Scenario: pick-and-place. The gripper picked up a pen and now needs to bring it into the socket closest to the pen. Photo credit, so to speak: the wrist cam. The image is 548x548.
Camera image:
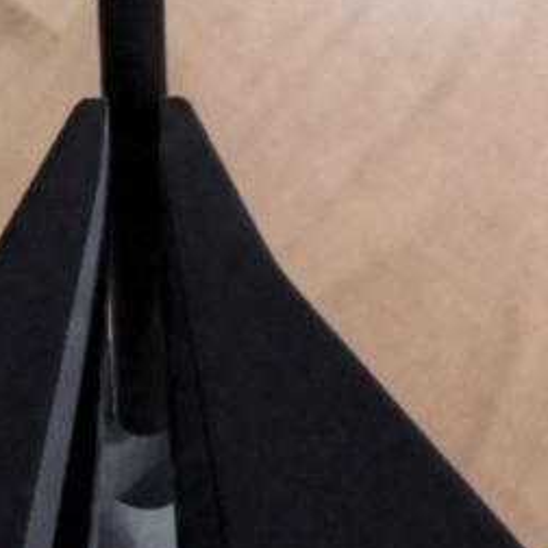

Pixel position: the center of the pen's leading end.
[145, 414]
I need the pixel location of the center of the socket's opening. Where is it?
[140, 460]
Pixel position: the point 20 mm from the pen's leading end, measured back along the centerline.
[141, 265]
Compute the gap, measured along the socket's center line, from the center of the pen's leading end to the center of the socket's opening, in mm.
2.0 mm
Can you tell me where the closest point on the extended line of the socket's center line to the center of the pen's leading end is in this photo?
[144, 447]
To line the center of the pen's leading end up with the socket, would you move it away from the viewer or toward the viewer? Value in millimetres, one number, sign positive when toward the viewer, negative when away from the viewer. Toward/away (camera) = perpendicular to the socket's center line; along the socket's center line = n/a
4.4
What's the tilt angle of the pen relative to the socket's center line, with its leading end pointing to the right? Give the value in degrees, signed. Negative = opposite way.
13
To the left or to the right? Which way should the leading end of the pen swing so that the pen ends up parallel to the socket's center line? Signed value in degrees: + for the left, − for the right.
13
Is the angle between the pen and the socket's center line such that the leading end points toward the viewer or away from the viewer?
Toward
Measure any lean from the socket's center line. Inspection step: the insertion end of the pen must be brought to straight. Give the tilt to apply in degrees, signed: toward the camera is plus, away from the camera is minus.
-3°
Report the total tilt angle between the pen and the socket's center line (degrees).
13°
